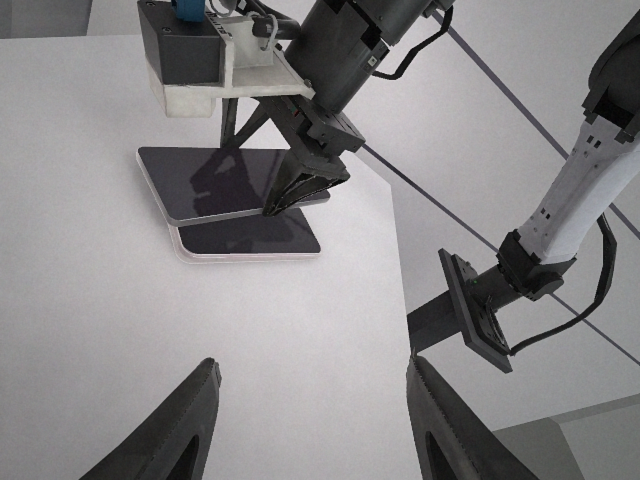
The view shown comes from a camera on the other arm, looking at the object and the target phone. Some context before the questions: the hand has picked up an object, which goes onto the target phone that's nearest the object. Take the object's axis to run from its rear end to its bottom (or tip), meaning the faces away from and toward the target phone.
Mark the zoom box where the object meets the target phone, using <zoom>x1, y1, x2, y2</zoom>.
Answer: <zoom>60, 0, 380, 320</zoom>
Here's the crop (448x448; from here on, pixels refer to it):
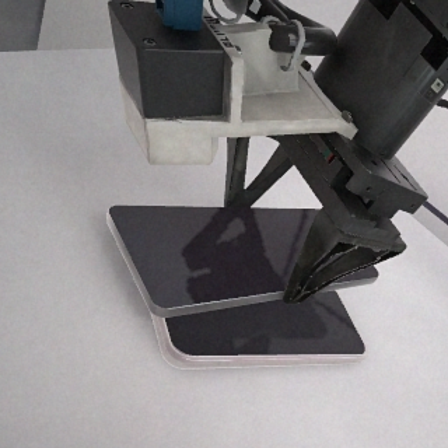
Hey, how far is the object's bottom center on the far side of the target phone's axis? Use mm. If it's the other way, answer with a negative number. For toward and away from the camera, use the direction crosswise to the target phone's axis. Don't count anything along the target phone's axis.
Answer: 20.2
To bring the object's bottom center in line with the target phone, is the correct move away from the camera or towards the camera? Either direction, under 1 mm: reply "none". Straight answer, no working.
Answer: Towards
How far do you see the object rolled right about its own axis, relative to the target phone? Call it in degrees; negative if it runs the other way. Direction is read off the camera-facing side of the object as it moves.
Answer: 9
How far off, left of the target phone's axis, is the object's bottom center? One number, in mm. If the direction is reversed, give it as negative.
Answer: 26.7
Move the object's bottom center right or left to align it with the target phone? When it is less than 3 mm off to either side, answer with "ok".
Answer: Right
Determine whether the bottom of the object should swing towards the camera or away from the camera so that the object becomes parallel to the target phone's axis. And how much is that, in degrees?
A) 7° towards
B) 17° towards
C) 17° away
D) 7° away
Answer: A
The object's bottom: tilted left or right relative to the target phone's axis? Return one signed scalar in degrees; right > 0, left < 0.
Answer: 6
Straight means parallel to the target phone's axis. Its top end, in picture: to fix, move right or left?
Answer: right
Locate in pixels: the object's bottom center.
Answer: (262,255)
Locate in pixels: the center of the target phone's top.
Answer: (273,311)
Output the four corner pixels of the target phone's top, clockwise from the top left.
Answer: (145,253), (333,284), (370,355), (174,357)
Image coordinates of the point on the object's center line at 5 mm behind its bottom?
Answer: (265,250)
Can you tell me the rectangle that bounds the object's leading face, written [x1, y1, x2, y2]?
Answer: [102, 216, 376, 321]
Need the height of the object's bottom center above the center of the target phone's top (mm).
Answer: 17.7
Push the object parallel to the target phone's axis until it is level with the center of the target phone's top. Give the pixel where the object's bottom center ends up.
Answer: (250,273)
